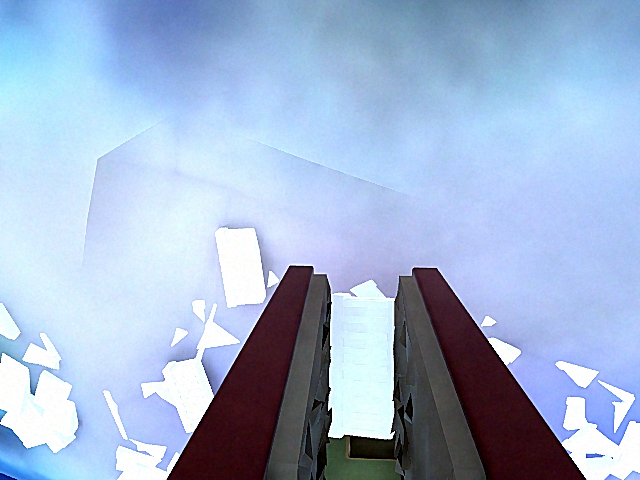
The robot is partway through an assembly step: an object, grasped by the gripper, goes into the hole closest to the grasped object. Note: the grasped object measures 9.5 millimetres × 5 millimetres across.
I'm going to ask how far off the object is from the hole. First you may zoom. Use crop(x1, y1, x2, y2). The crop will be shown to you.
crop(200, 160, 520, 480)
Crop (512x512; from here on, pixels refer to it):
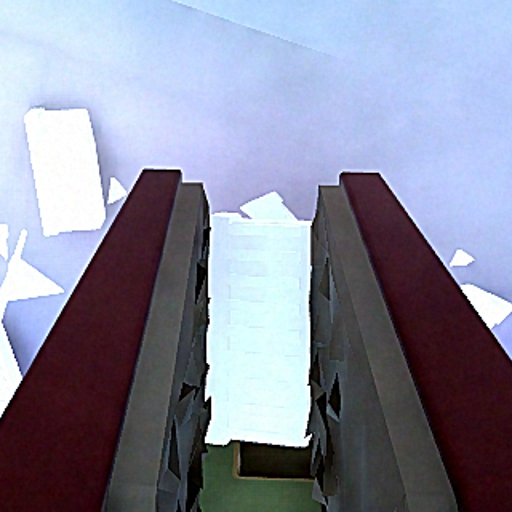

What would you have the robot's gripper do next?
Swing the object's tail end 18.6° toward the viewer, pivoting on its leading end. Turn it 10.7° anticlockwise, as seen from its tail end. Shift the object 2.9 mm to the right and 8.5 mm away from the viewer. Then slide it straight in.

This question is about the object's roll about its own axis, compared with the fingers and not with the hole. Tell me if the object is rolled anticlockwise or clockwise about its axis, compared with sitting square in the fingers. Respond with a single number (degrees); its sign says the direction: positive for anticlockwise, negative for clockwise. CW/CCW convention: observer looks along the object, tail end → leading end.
-12.5
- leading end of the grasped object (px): (258, 440)
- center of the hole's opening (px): (288, 458)
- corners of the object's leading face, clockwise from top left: (215, 426), (314, 437), (307, 456), (201, 444)
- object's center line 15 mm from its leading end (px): (260, 275)
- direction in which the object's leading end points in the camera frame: [-0.02, 1.00, -0.05]
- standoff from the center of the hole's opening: 8.6 mm
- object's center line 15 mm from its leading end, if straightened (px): (256, 292)
